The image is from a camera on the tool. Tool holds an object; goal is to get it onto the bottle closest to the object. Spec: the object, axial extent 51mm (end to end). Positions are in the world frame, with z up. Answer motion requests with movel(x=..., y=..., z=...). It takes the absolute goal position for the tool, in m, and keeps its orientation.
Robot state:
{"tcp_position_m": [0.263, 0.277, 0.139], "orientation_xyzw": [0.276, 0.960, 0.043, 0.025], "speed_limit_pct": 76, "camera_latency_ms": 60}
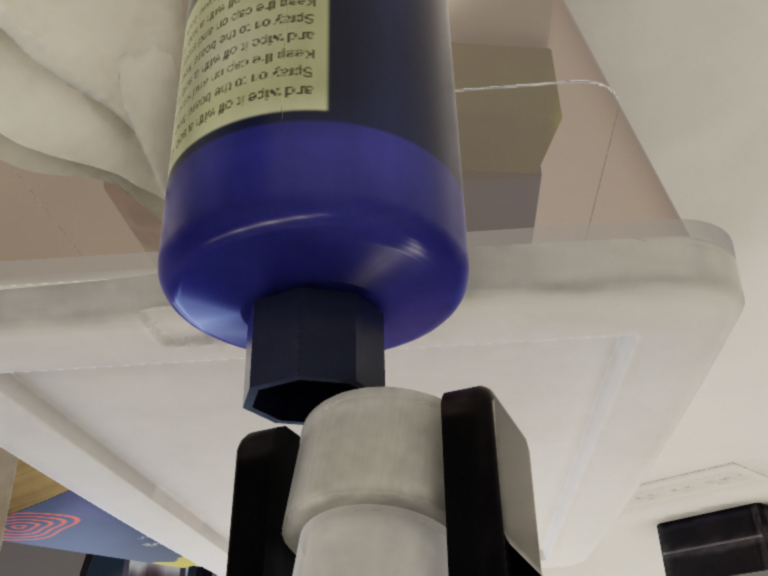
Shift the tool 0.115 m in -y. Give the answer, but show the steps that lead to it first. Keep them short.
Now at [0.263, 0.277, 0.139]
Move by [0.000, -0.115, 0.000]
x: 0.263 + 0.000 = 0.263
y: 0.277 - 0.115 = 0.162
z: 0.139 + 0.000 = 0.139
Answer: movel(x=0.263, y=0.162, z=0.139)
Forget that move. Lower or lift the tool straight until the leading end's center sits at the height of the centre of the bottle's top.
movel(x=0.263, y=0.277, z=0.132)
